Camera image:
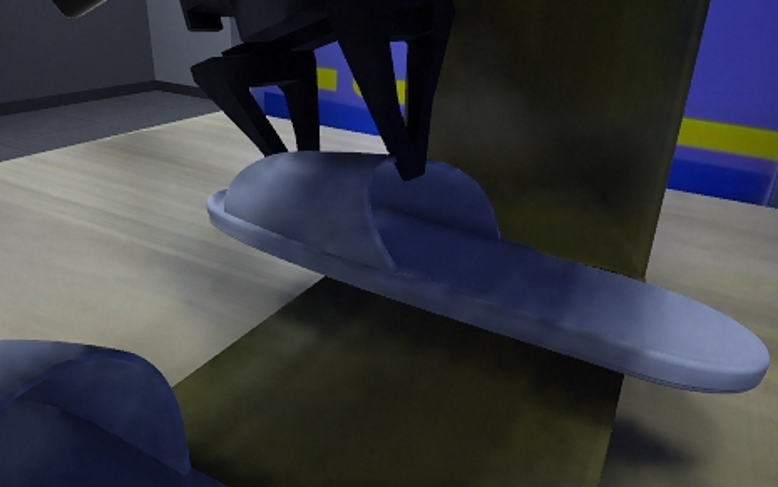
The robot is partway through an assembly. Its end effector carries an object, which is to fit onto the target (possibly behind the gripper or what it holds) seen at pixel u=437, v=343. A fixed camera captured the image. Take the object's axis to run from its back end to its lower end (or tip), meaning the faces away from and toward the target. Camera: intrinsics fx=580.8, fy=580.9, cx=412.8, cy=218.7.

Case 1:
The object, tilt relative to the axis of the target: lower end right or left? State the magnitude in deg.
Left, 5 deg
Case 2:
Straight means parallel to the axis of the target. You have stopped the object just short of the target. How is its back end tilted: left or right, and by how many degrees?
Right, 5°
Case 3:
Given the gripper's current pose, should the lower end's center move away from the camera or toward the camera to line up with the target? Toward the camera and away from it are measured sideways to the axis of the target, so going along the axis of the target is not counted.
Toward
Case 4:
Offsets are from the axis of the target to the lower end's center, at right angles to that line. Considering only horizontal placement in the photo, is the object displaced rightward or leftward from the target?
It's displaced rightward.
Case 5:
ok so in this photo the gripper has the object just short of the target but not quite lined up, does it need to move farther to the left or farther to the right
farther to the left
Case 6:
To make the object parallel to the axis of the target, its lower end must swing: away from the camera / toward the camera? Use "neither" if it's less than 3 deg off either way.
Away
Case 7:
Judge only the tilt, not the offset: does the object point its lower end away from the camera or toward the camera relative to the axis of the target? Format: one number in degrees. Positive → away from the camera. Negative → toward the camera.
-10
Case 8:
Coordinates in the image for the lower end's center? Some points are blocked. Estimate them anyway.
(445, 274)
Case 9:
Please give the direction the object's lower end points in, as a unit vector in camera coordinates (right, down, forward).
[-0.16, 0.96, 0.23]
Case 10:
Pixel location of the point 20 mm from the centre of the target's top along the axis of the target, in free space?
(440, 303)
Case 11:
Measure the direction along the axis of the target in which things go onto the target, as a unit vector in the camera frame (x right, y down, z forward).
[-0.05, 0.92, 0.38]
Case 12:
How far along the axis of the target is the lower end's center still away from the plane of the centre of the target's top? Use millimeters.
18.7 mm
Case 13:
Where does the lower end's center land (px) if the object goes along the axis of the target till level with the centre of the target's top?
(442, 308)
